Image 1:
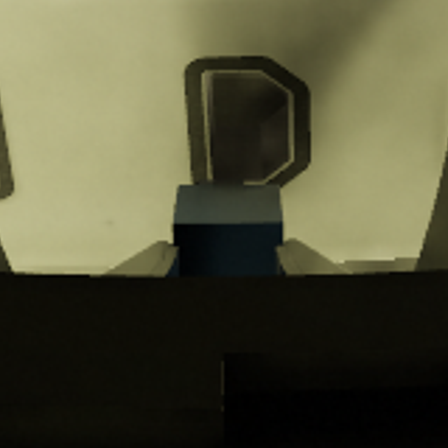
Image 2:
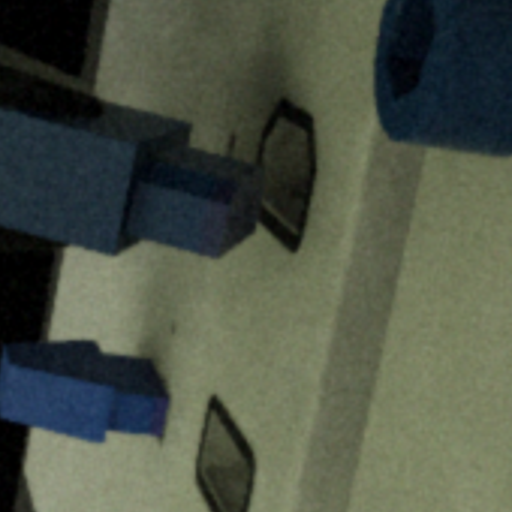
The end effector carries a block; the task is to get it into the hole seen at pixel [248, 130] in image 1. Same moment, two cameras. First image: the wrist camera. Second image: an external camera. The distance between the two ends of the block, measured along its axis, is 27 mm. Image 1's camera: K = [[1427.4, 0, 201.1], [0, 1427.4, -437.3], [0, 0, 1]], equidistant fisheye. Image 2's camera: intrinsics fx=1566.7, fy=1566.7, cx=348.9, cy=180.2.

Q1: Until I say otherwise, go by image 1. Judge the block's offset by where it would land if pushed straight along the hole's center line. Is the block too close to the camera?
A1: No.
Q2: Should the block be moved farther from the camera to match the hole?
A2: No
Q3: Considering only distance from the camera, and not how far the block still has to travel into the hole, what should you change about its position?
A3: Move it closer to the camera
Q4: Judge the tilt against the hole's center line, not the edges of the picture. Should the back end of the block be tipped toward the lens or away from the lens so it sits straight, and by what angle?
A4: Away from the lens, 28.0°
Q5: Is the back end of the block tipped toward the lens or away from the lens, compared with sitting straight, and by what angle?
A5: Toward the lens, 28.0°
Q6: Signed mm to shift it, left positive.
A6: -2.4 mm
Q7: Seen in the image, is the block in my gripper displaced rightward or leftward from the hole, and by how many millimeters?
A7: Leftward, 2.4 mm
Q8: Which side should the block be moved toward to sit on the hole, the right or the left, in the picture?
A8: right
